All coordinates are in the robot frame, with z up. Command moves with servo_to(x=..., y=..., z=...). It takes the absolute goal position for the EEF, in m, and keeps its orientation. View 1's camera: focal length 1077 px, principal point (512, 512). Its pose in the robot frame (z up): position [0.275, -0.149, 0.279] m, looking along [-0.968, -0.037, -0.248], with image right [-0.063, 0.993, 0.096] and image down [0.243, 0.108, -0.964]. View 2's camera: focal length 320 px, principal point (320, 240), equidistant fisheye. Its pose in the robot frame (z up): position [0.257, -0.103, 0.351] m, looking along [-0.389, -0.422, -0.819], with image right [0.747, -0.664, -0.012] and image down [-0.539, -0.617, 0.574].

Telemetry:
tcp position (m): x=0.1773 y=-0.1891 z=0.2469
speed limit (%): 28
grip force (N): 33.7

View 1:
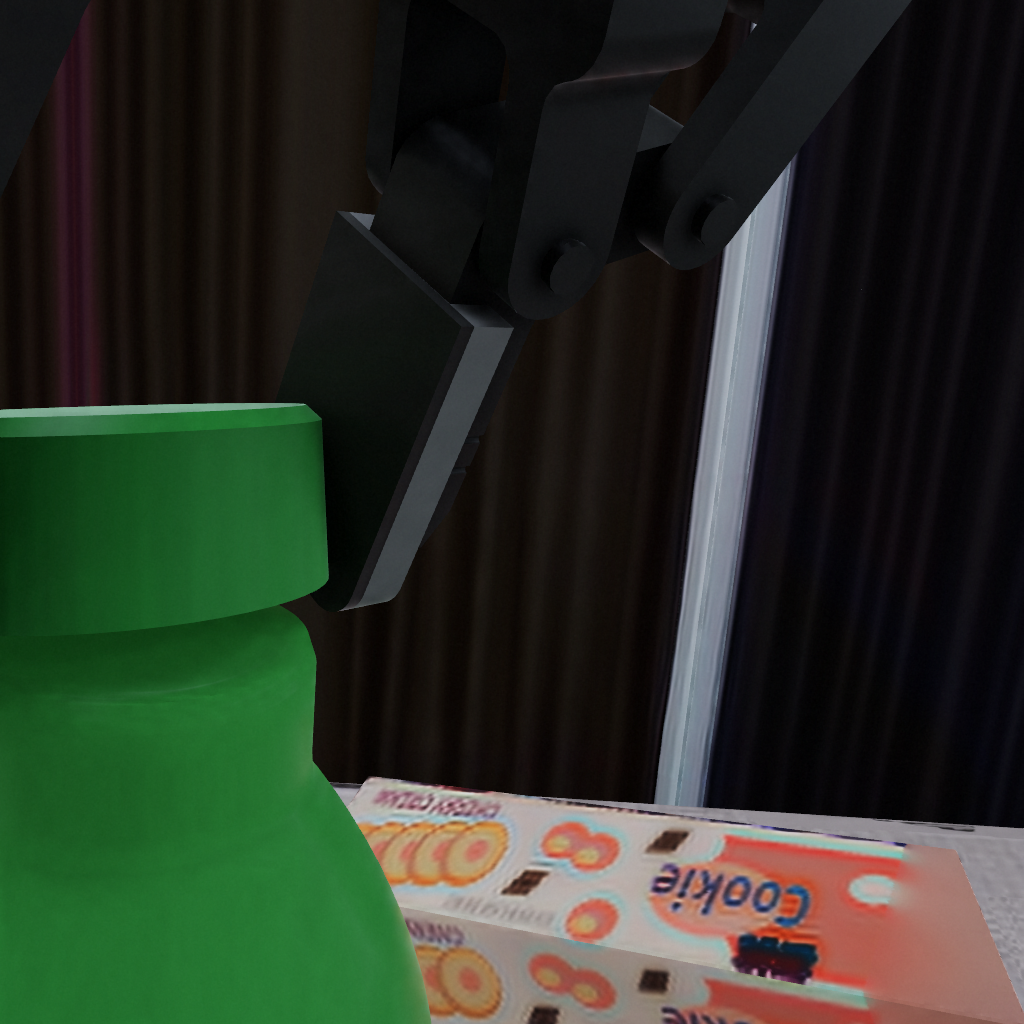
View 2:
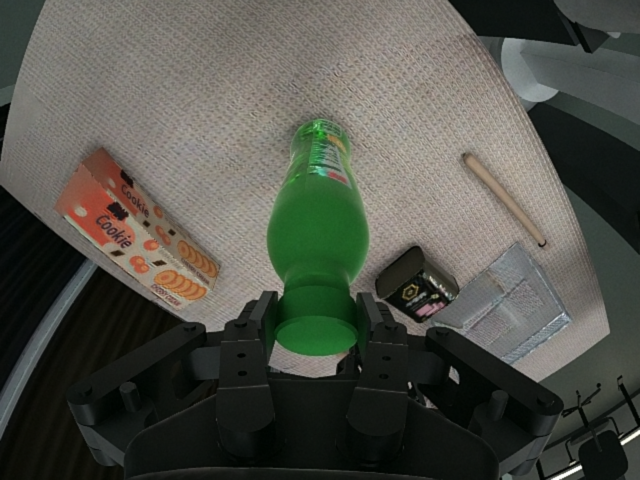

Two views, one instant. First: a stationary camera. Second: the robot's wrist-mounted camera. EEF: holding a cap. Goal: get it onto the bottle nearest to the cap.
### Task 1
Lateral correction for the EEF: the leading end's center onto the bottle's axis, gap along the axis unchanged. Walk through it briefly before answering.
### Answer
Now at x=0.1773 y=-0.1891 z=0.2469
Move by x=0.0019 y=0.0026 z=0.0000
x: 0.1773 + 0.0019 = 0.1792
y: -0.1891 + 0.0026 = -0.1865
z: 0.2469 + 0.0000 = 0.2469
Answer: servo_to(x=0.1792, y=-0.1865, z=0.2469)
